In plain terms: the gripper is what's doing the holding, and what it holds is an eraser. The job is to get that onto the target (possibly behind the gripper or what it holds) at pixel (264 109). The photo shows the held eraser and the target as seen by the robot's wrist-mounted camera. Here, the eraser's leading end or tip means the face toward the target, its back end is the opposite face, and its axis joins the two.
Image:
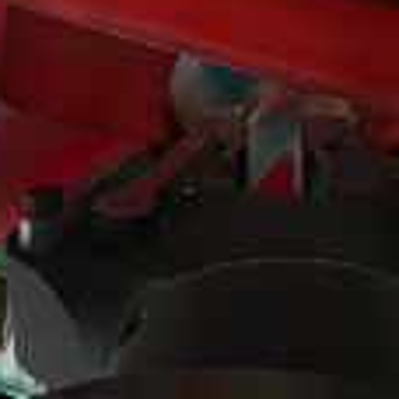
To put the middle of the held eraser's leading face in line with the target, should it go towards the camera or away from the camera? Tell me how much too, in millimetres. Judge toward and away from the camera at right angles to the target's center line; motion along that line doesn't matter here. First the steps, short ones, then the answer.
Leading end at (264, 128), target at (264, 109)
Gap along the axis ≈ 8.8 mm
Pushed straight on, it lands at (264, 109)
Its miss has a component of 0.6 px away from the camera
Scale that way ≈ 2.4 px/mm
Offset = 0.6 / 2.4 = 0.2 mm
Answer: towards, 0.2 mm

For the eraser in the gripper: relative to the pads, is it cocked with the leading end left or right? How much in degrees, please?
Can't tell exactly from this view: somewhere between 16° left and 12° right. A closer look or another angle would help.

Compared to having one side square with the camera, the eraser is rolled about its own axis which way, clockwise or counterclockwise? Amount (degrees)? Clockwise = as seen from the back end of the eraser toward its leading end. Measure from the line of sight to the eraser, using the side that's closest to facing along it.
clockwise, 27°

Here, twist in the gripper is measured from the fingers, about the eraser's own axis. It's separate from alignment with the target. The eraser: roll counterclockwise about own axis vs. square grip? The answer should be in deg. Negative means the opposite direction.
-27

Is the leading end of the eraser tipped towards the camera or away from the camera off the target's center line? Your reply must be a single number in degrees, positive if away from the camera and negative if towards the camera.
-1

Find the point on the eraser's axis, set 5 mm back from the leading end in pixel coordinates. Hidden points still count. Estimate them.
(264, 139)

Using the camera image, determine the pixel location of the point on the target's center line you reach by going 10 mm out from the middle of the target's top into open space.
(264, 130)

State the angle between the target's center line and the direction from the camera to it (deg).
41°
